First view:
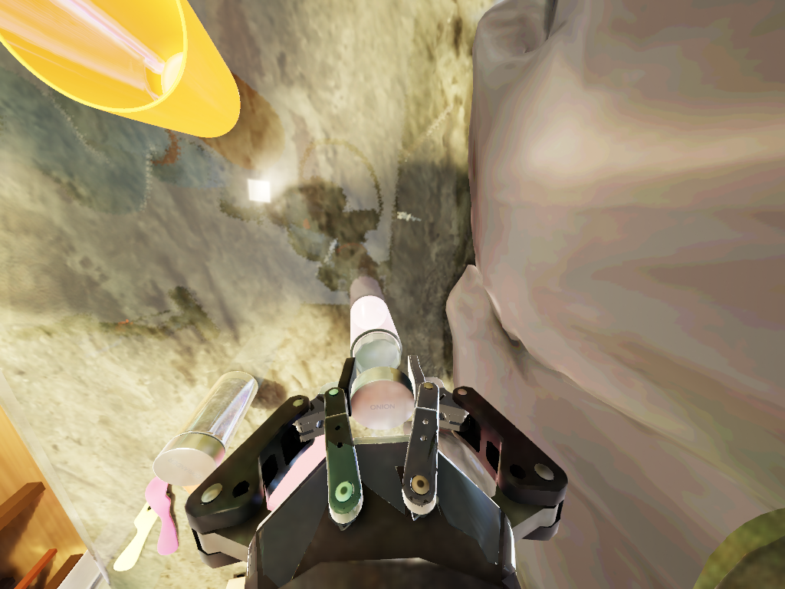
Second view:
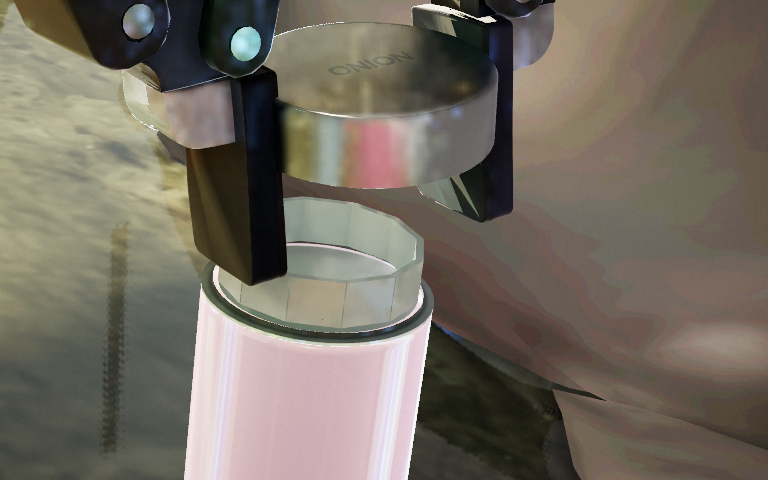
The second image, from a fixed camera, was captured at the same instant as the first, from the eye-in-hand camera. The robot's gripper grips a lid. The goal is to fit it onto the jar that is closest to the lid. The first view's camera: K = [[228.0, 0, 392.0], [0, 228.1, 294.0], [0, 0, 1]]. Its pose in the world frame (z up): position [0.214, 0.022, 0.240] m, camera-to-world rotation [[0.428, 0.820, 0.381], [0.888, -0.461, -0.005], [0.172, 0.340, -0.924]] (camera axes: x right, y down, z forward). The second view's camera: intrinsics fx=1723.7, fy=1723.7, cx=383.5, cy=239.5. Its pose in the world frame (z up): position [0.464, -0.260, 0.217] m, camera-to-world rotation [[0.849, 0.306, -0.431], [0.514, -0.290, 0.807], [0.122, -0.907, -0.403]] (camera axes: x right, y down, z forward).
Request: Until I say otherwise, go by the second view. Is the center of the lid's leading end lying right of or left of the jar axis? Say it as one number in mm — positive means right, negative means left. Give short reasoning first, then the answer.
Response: Leading end at (368,134), jar at (324,237)
Gap along the axis ≈ 24.0 mm
Pushed straight on, it lands at (352,259)
Its miss has a component of 30.2 px right
Scale that way ≈ 5.56 px/mm
Offset = 30.2 / 5.56 = 5.4 mm
Final answer: +5.4
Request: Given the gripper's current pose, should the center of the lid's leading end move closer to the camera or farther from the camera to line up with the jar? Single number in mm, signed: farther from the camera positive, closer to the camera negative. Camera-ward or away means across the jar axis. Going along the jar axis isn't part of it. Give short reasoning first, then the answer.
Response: The second view: leading end at (368,134), jar at (324,237)
The first view: leading end at (382,391), jar at (378,359)
Let g be the gap along the axis, d the offset away from the second view's camera, and s the offset to the right in the second view
s ≈ 5.4 mm
In the second view it looks 18.6 mm out along the axis: 0.91 g + 0.41 d = 18.6
In the first view it looks 22.0 mm out along the axis: 0.59 g - 0.6 d + 0.54 s = 22.0
Solving: g = 24.1 mm, d = -8.1 mm
Final answer: +8.1
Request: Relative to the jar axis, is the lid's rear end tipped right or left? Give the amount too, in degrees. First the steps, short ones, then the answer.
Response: Leading end at (368,134)
10 mm back along its center line: (369,80)
If it were straight, that would be at (375,79)
The difference has a component of 5.6 px left
At about 5.89 px/mm, that's 5.6 / 5.89 = 1.0 mm
Its rear end leans asin(1.0 / 10) = 6° that way, so its leading end points right
Final answer: Left, 6 degrees
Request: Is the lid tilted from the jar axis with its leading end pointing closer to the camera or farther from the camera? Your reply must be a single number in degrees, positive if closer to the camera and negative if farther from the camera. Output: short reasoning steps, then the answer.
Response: If it were straight, the lid would be seen about 70° from end-on
It's seen about 66° from end-on
Its rear end leans 70 - 66 = 4° closer to the camera, so its leading end points farther from the camera
Final answer: -4
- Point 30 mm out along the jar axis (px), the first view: (383,386)
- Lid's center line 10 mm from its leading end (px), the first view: (382,403)
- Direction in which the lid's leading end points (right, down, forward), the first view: [-0.05, -0.35, 0.94]
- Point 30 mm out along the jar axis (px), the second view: (343,82)
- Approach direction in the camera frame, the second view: [-0.12, 0.91, 0.40]
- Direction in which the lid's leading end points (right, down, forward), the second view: [-0.03, 0.88, 0.47]
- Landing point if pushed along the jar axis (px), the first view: (378,369)
